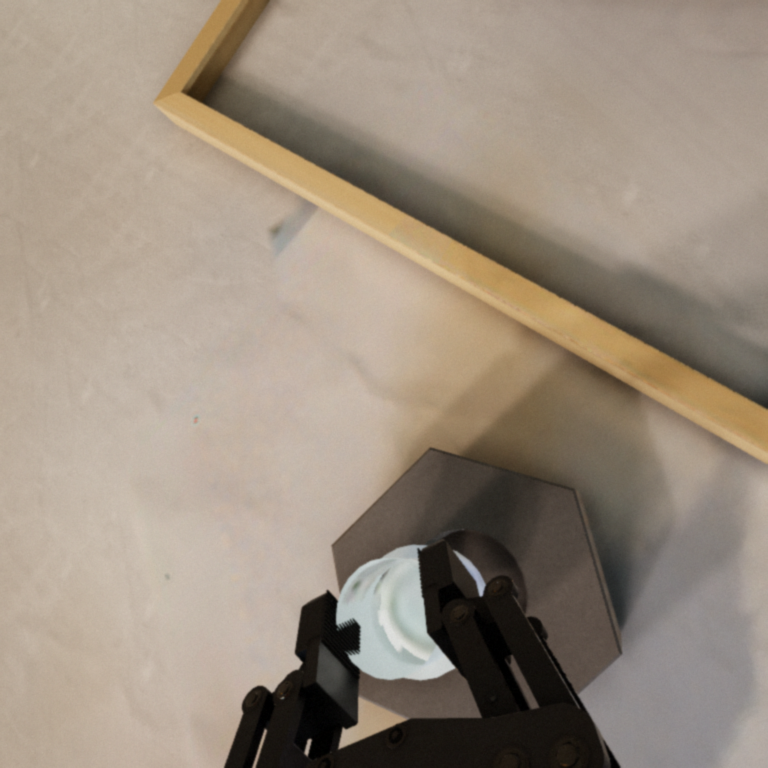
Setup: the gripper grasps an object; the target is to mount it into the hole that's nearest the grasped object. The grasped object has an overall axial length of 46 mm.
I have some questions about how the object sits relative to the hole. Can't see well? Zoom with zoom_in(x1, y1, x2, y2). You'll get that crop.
zoom_in(310, 438, 640, 768)
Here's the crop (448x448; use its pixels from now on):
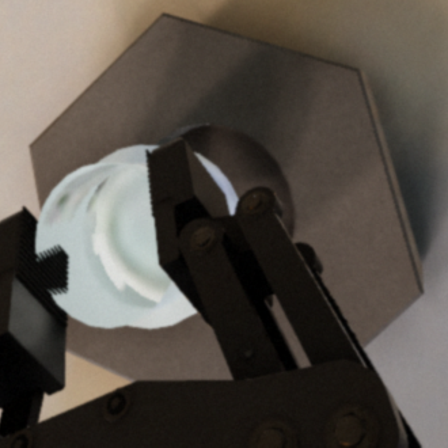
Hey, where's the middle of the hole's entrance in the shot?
(208, 213)
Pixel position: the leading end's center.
(170, 228)
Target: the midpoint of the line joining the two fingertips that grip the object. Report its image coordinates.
(104, 197)
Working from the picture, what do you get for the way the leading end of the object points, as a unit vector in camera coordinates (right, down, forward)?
[0.35, 0.23, 0.91]
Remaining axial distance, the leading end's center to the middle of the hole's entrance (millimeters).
Can't tell exactly from nearly end-on: probably 0 to 14 mm. A side view would settle it.
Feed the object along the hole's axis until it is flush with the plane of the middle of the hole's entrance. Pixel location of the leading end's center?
(178, 224)
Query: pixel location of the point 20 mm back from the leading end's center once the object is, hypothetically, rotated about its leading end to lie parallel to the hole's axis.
(146, 238)
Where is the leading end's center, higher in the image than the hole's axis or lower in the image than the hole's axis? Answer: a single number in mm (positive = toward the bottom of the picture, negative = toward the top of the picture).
+2.9
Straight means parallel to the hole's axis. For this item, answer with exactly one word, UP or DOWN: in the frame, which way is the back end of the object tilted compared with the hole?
UP
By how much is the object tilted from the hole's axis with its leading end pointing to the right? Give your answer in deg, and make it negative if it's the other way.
+1
